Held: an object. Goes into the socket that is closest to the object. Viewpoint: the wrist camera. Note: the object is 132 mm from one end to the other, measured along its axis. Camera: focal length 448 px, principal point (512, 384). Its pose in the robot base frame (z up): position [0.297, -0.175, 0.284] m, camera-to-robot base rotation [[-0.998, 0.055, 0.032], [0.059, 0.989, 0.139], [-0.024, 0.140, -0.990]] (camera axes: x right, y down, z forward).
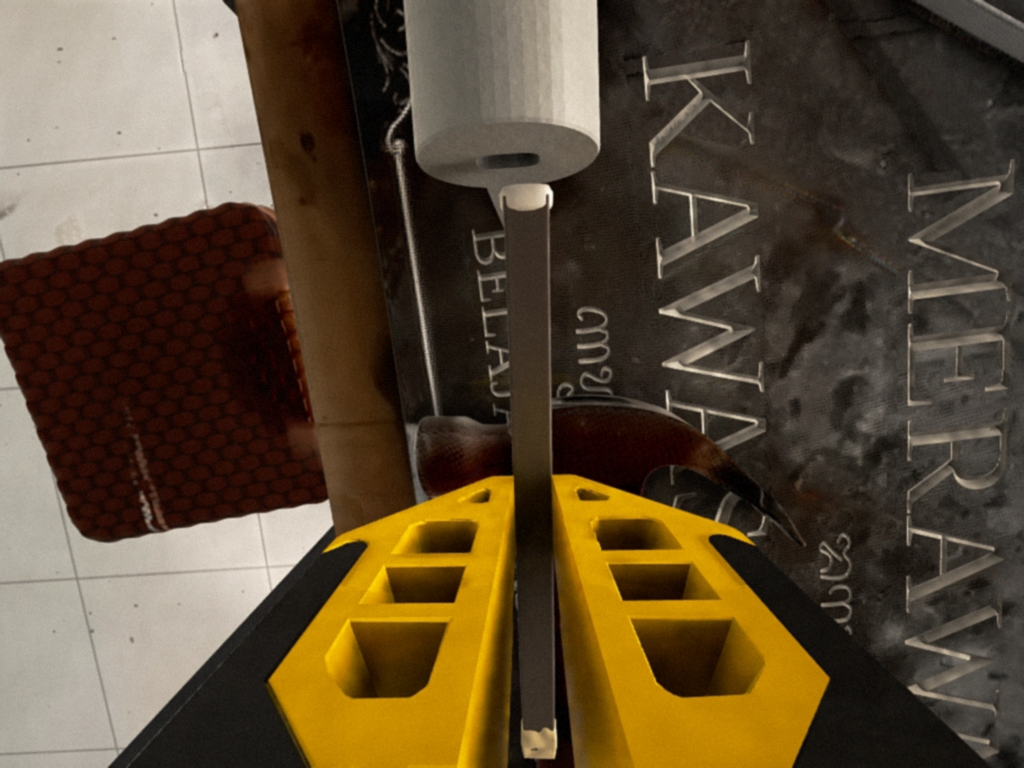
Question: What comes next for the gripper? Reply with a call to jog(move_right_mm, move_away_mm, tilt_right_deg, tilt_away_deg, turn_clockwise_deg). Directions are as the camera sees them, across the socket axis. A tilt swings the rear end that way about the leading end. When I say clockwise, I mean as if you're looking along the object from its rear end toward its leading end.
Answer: jog(-3.0, 1.7, 1, -6, 0)
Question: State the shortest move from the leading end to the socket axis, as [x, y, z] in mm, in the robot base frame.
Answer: [3.0, 0.0, -1.7]
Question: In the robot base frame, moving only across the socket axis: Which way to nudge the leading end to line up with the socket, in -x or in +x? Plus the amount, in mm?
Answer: +x, 3.0 mm
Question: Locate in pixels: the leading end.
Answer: (525, 185)
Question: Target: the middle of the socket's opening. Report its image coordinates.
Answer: (507, 161)
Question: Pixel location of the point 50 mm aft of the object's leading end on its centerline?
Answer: (532, 449)
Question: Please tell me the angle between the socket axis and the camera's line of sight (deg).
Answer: 72 degrees
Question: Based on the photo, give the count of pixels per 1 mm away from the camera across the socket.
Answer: 2.0
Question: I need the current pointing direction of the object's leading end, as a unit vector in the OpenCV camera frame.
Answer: [-0.03, -0.97, -0.24]
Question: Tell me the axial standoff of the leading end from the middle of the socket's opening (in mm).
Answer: 4.7 mm
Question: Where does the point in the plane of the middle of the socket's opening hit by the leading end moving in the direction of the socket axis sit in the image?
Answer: (524, 156)
